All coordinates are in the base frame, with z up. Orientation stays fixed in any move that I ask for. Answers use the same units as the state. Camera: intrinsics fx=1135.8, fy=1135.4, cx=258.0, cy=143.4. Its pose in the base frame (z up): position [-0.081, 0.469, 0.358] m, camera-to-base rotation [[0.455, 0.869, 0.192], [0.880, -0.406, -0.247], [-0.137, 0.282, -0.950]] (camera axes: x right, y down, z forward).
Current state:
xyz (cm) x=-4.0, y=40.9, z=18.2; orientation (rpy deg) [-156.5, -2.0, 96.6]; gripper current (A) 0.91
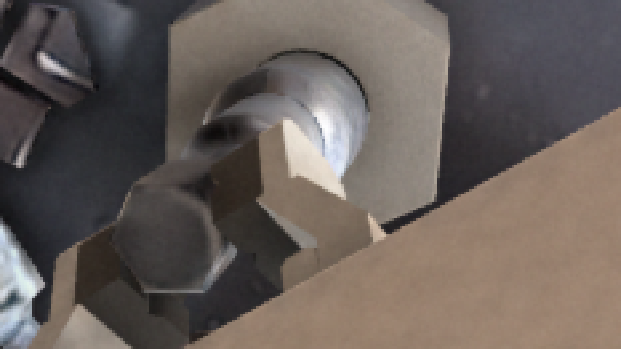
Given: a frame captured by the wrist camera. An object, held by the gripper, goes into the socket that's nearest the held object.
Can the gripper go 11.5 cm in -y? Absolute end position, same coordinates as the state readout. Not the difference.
x=-4.0, y=29.4, z=18.2
